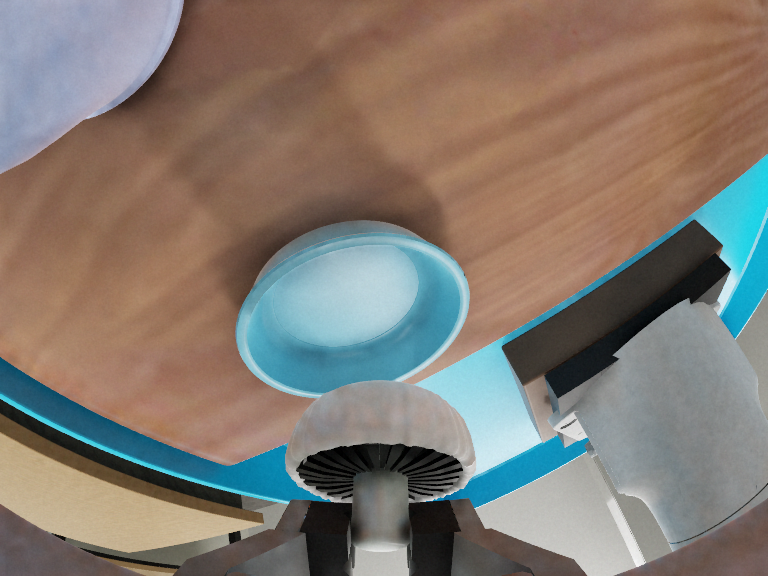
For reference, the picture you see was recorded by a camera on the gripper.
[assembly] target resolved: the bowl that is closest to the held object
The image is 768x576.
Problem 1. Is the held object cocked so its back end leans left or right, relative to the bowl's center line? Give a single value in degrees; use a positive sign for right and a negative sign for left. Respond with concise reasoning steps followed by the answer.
Leading end at (381, 416)
30 mm back along its center line: (380, 524)
If it were straight, that would be at (415, 522)
The difference has a component of 33.1 px left
At about 4.4 px/mm, that's 33.1 / 4.4 = 7.5 mm
Its back end leans asin(7.5 / 30) = 14° that way, so its leading end points right
Final answer: -14

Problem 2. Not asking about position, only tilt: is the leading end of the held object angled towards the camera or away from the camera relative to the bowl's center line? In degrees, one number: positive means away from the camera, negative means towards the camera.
8

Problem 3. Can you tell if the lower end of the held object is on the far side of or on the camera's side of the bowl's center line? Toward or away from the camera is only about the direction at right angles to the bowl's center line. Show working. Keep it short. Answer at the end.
Leading end at (381, 416), bowl at (358, 336)
Gap along the axis ≈ 26.2 mm
Pushed straight in, it lands at (358, 341)
Its miss has a component of 5.2 px away from the camera
Scale that way ≈ 2.0 px/mm
Offset = 5.2 / 2.0 = 2.6 mm
Final answer: Far side

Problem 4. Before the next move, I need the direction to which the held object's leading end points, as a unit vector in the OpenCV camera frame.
[0.00, -0.62, 0.78]
